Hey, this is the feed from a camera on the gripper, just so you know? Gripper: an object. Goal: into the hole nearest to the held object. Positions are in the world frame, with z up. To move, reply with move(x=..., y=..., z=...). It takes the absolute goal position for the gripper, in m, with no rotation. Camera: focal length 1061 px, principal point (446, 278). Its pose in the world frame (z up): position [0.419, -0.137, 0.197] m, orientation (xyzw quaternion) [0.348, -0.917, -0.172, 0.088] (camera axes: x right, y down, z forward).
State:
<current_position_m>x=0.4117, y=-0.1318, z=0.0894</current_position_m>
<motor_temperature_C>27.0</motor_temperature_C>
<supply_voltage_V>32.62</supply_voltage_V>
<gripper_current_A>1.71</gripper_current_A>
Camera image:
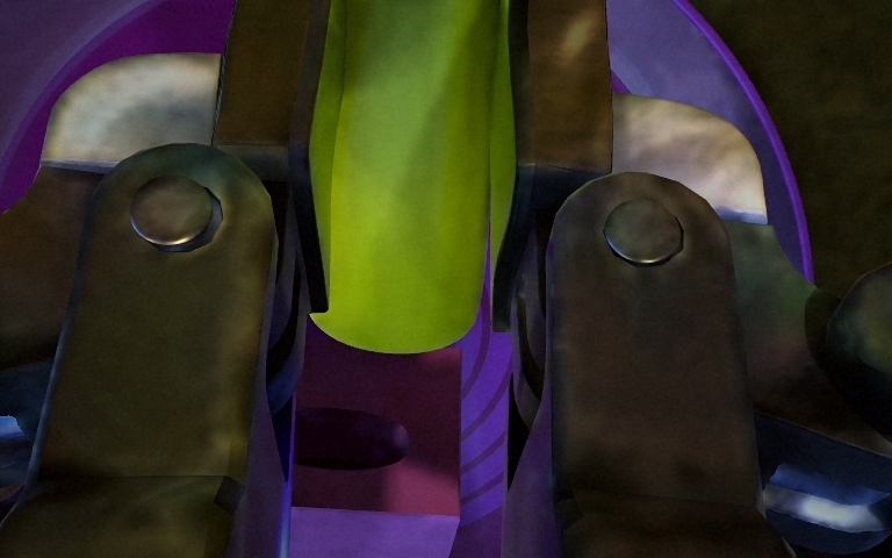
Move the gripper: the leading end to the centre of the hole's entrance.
move(x=0.4006, y=-0.1044, z=0.0681)
